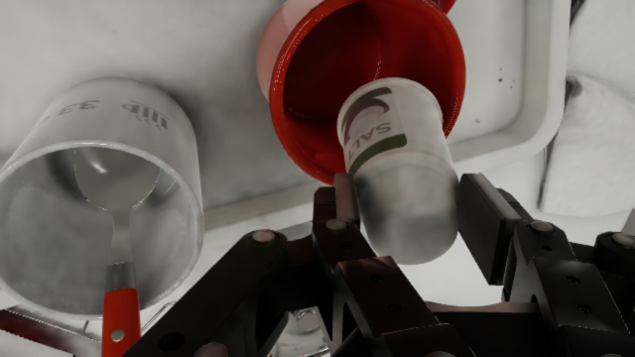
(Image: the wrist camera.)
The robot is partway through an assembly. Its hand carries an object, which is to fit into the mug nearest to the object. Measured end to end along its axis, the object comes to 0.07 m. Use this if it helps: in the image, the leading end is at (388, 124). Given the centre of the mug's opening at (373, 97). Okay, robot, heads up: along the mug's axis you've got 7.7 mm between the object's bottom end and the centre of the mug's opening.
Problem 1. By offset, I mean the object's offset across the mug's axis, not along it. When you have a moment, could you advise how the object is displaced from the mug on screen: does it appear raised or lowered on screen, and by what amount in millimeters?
Lowered, 10.5 mm
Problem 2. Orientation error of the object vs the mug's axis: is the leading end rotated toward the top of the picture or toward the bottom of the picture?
up
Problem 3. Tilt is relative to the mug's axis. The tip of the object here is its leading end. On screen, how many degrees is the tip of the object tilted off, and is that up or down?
14°, up
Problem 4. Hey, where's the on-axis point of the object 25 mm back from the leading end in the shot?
(396, 158)
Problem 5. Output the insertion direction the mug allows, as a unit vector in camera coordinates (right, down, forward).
[-0.27, -0.40, 0.88]
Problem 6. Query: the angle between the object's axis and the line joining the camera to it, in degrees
33 degrees
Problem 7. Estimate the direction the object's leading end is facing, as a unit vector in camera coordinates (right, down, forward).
[0.00, -0.62, 0.78]
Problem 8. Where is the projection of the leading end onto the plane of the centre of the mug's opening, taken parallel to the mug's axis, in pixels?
(382, 119)
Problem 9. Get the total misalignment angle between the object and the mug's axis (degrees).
20 degrees
